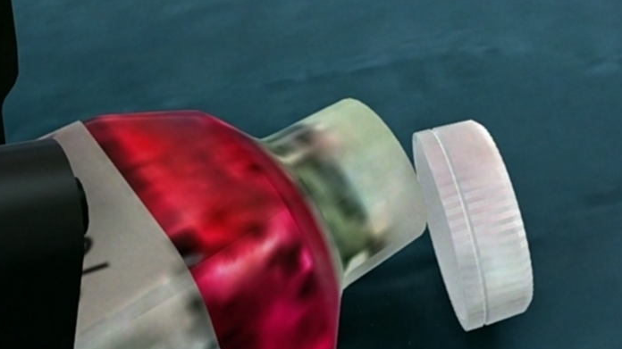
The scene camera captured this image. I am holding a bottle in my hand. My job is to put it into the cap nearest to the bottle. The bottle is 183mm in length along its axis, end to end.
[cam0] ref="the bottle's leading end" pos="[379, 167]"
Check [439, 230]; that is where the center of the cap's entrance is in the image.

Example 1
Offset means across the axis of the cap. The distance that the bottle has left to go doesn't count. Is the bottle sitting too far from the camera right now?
Yes
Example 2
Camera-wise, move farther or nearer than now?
Nearer
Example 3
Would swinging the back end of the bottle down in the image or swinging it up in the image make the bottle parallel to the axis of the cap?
up
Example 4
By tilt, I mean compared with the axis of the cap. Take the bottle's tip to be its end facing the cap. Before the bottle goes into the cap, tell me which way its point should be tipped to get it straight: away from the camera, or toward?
Toward
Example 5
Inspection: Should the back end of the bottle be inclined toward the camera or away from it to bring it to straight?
The back end should be inclined 18° away from the camera.
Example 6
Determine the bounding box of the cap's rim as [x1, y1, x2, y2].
[416, 143, 465, 319]
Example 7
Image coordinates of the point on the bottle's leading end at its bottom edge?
[417, 236]
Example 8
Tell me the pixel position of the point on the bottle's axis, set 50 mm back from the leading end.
[159, 295]
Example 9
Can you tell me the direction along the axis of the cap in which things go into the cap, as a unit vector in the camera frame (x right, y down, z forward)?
[0.96, -0.23, 0.17]
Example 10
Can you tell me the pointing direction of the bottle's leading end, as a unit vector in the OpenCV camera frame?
[0.77, -0.42, 0.49]
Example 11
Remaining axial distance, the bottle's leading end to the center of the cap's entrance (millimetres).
7.6 mm
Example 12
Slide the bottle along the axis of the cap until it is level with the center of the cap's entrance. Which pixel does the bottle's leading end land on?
[414, 158]
